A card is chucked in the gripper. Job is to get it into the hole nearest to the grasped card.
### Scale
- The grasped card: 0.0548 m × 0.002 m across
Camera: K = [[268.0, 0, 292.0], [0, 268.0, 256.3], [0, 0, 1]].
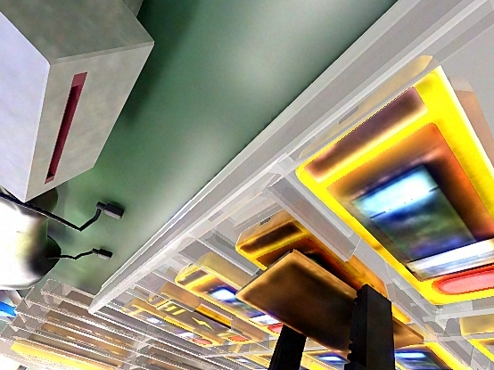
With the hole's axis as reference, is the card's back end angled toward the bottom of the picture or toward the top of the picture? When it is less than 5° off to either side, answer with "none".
Up
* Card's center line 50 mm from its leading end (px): (335, 322)
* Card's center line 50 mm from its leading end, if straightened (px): (318, 337)
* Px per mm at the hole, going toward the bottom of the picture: 3.1
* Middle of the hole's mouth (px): (61, 140)
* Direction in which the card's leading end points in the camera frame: [-0.78, -0.52, -0.33]
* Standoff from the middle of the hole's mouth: 86.2 mm
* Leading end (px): (259, 275)
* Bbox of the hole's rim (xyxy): [46, 84, 82, 179]
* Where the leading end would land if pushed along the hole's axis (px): (101, 109)
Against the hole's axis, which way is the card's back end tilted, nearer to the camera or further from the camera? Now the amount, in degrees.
Nearer, 5.5°
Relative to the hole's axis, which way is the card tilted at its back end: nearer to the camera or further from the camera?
Nearer
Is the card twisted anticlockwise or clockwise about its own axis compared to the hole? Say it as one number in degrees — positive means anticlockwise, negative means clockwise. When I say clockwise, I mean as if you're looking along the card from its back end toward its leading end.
-3.1
